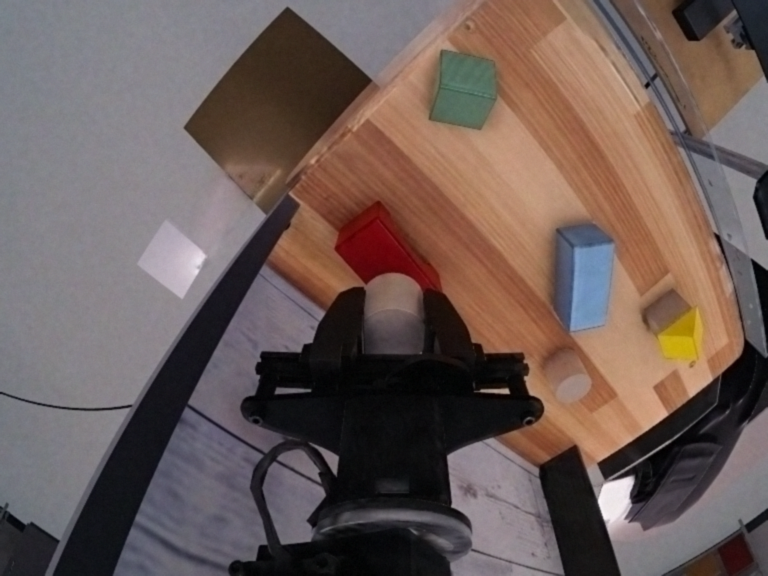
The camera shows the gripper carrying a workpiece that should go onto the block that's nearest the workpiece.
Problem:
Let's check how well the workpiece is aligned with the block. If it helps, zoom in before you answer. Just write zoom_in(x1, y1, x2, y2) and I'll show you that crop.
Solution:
zoom_in(320, 150, 520, 350)
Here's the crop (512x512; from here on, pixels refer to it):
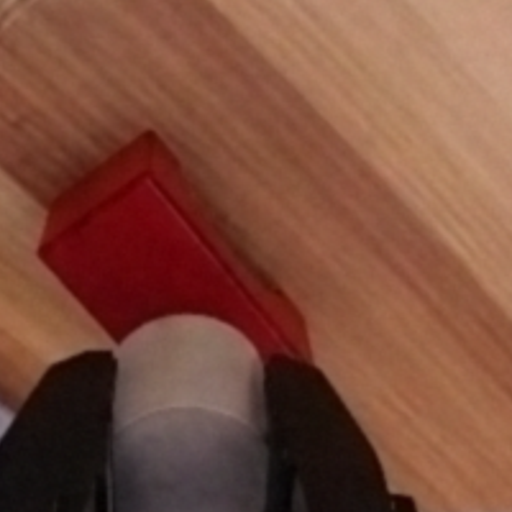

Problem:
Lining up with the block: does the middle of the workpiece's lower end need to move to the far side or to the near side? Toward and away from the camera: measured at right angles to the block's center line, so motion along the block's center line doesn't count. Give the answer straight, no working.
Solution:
Far side

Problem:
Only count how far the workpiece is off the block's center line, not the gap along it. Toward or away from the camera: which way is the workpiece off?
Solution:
Toward the camera
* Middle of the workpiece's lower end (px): (186, 382)
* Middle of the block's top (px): (182, 320)
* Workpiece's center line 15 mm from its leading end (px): (186, 429)
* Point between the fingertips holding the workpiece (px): (186, 402)
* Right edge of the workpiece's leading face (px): (264, 381)
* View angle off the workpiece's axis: 32.5 deg
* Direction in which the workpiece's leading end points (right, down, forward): [0.02, -0.51, 0.86]
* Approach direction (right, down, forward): [0.01, -0.50, 0.87]
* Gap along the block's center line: 27.8 mm
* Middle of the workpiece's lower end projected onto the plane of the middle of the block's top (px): (185, 310)
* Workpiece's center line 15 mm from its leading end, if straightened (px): (187, 428)
